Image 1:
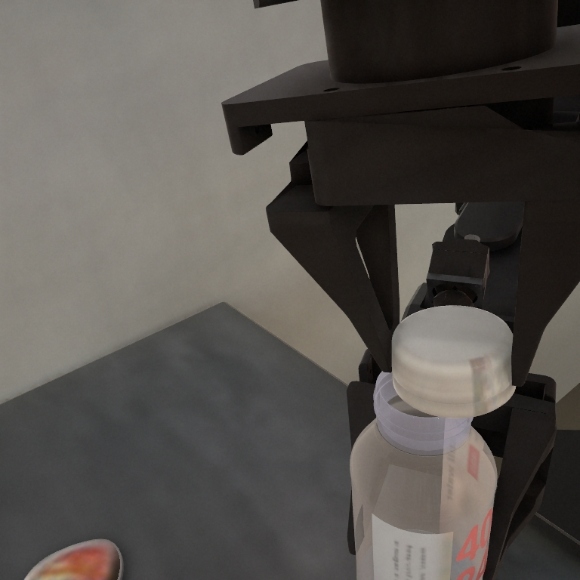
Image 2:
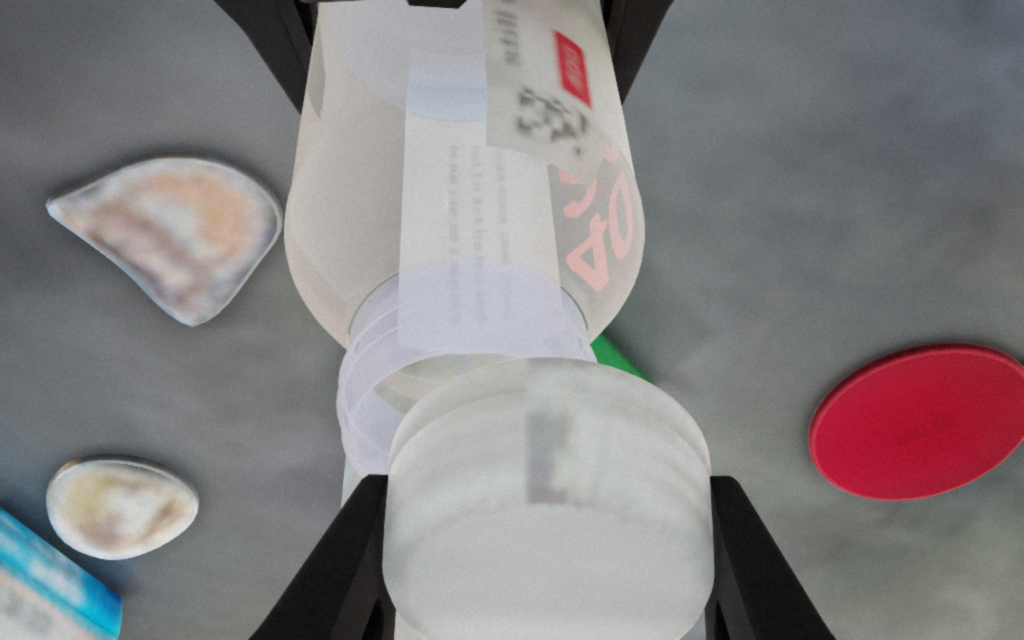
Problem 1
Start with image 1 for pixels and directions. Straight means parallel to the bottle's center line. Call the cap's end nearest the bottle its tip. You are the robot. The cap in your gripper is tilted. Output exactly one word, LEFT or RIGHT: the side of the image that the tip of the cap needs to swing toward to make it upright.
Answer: LEFT

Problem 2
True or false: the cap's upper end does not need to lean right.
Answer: false

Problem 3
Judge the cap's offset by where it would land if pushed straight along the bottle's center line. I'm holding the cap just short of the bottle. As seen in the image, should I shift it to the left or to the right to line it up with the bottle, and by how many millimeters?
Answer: To the left, 10.1 mm

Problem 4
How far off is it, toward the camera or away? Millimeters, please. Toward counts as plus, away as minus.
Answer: +1.9 mm

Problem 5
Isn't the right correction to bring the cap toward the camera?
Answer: No

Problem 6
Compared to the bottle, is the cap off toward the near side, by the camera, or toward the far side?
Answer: Toward the near side, 1.9 mm.

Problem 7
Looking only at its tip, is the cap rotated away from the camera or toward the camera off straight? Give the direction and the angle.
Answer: Toward the camera, 2°
